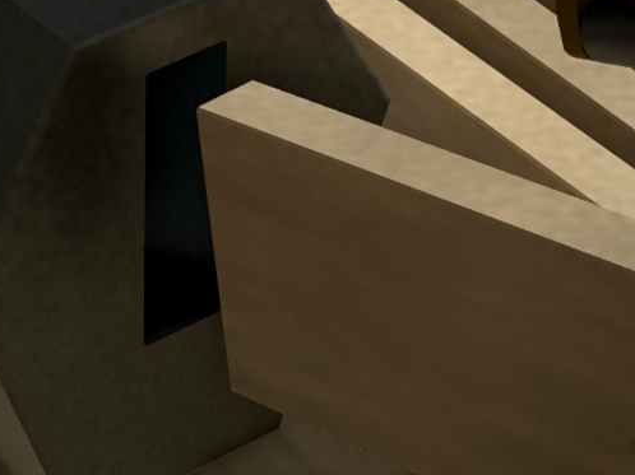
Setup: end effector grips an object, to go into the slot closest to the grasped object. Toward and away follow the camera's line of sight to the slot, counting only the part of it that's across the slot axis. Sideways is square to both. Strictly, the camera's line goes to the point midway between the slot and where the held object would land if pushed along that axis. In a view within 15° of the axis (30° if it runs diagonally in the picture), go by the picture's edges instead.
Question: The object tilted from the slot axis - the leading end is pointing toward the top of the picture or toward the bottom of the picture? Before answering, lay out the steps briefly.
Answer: Leading end at x=240, y=237
50 mm back along its center line: x=442, y=319
If it were straight, that would be at x=426, y=381
The difference has a component of 59.1 px toward the top of the picture
At about 5.94 px/mm, that's 59.1 / 5.94 = 9.9 mm
Its back end leans asin(9.9 / 50) = 11° that way, so its leading end points toward the bottom of the picture
So: Down
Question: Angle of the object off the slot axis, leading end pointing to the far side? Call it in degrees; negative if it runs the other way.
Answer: 6
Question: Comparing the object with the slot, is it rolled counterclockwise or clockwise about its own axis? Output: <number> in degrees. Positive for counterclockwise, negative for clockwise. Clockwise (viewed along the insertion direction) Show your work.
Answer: Across its leading end, its midline runs from x=223, y=92 to x=257, y=376
Matched to the slot, that would run from x=221, y=93 to x=259, y=375
So it's rolled about 1° clockwise
So: -1
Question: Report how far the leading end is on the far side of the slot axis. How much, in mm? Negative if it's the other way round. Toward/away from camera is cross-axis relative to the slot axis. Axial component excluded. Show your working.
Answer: Leading end at x=240, y=237, slot at x=184, y=196
Gap along the axis ≈ 14.4 mm
Pushed straight in, it lands at x=190, y=198
Its miss has a component of 6.0 px to the far side
Scale that way ≈ 3.49 px/mm
Offset = 6.0 / 3.49 = 1.7 mm
So: 1.7
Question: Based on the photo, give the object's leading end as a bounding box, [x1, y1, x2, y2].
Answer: [193, 78, 285, 392]
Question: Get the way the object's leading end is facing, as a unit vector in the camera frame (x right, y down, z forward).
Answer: [-0.66, -0.25, 0.70]
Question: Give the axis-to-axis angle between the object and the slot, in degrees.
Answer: 13
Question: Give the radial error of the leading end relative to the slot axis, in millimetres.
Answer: 1.8
